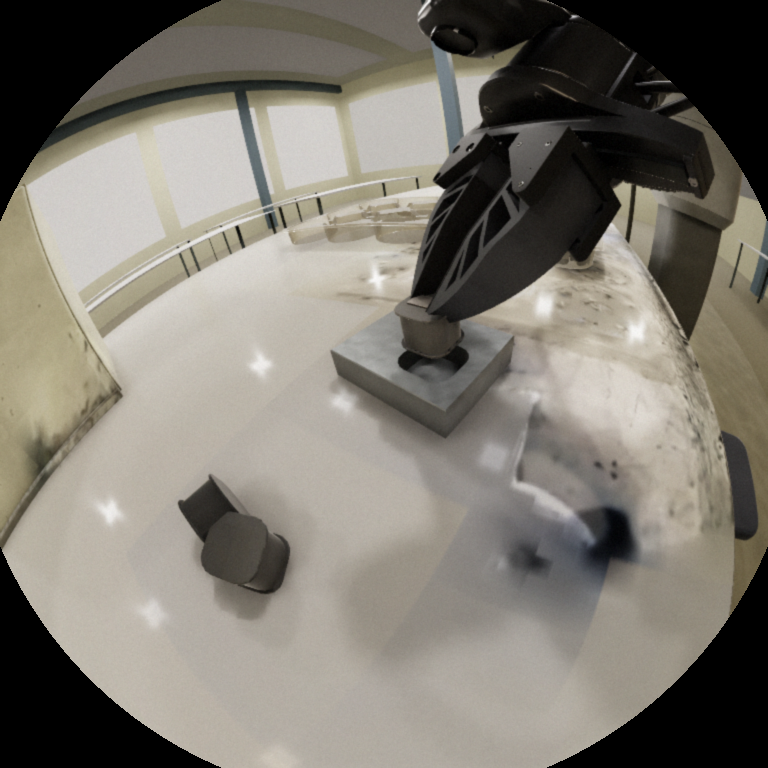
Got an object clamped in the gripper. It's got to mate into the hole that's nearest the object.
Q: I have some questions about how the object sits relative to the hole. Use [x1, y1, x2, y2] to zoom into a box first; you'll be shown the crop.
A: [360, 290, 500, 430]
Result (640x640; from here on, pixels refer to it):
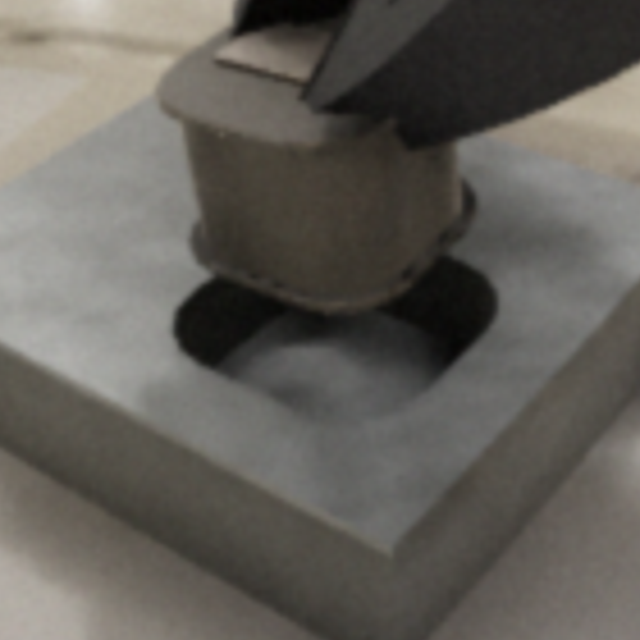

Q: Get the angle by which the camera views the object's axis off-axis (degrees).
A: 54.9°

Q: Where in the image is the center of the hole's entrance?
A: (336, 310)

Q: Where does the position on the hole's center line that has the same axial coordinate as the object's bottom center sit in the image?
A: (331, 232)

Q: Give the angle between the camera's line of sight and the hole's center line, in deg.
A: 52.7°

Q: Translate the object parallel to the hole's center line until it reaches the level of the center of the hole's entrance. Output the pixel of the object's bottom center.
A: (338, 301)

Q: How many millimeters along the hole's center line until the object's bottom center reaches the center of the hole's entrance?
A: 10.4 mm

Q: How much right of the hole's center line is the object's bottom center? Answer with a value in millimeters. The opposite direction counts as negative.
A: 0.3

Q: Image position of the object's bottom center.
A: (334, 224)

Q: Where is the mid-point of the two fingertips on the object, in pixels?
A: (310, 105)

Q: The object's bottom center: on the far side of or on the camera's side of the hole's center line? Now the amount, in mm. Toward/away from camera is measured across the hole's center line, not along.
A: far side, 1.5 mm

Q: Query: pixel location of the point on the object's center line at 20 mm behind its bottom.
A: (310, 61)
